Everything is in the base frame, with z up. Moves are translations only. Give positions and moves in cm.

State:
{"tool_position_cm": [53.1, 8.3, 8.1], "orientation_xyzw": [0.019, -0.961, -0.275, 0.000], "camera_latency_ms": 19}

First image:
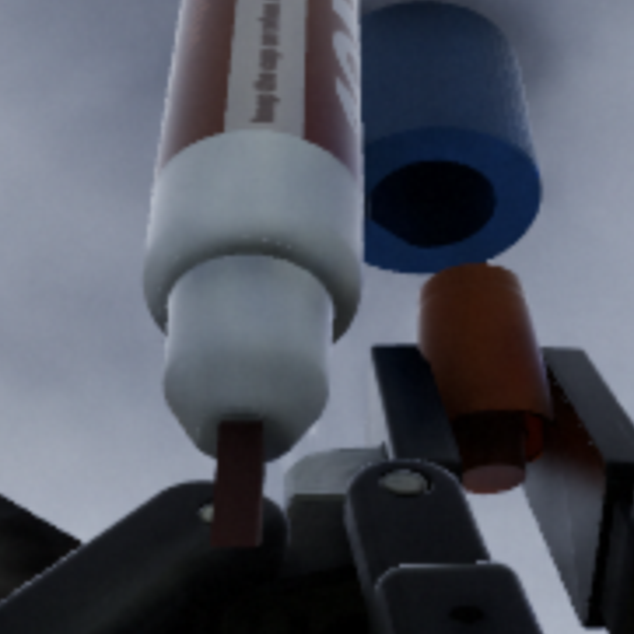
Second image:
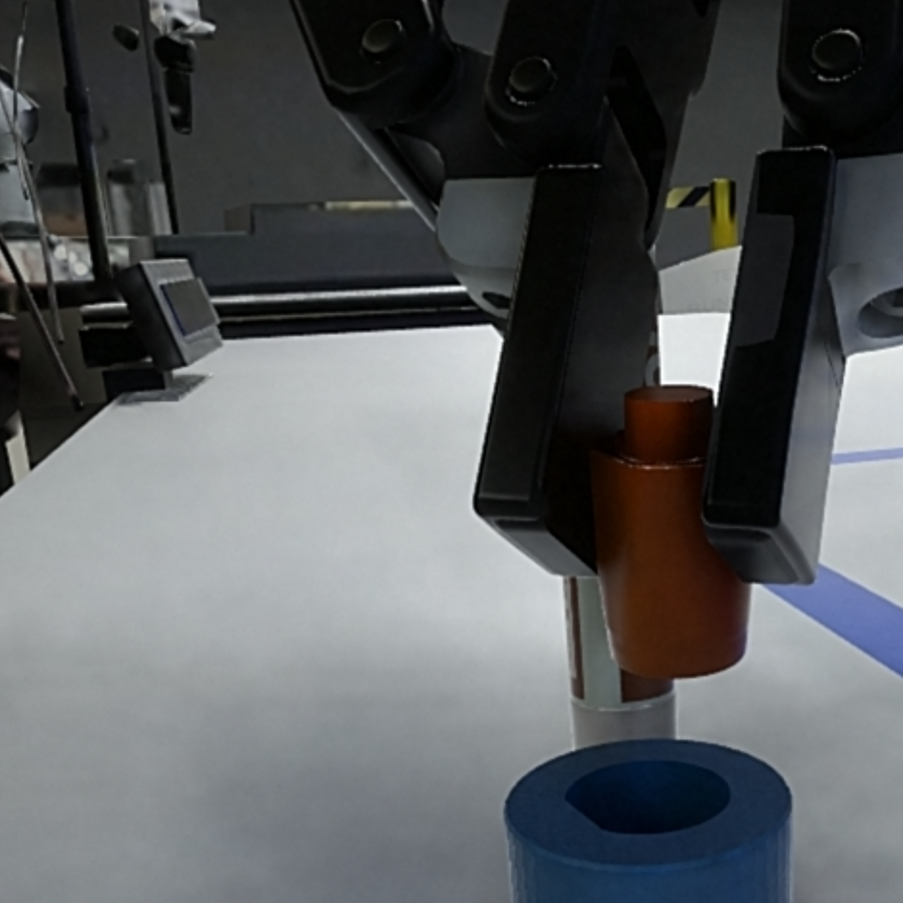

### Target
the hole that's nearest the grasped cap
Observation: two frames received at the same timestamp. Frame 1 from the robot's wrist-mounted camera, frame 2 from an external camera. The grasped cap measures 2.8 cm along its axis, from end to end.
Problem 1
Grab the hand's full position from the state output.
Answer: [53.1, 8.3, 8.1]
